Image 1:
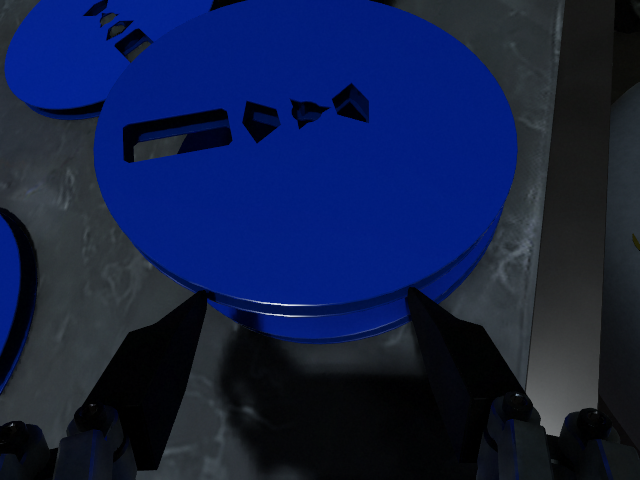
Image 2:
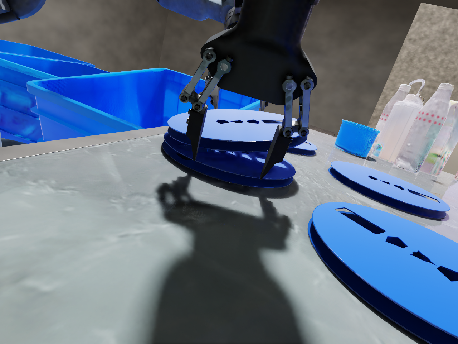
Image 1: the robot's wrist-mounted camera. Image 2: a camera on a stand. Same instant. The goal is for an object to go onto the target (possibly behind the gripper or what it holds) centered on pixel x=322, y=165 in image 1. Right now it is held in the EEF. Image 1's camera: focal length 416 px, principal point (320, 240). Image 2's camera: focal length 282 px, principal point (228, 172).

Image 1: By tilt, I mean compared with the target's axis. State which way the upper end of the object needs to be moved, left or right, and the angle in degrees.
Left, 14 degrees

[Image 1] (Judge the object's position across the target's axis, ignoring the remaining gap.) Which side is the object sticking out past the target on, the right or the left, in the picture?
left

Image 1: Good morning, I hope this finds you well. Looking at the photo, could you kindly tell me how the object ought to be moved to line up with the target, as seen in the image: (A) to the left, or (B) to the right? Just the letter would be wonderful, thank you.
B

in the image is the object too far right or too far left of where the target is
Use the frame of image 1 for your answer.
too far left
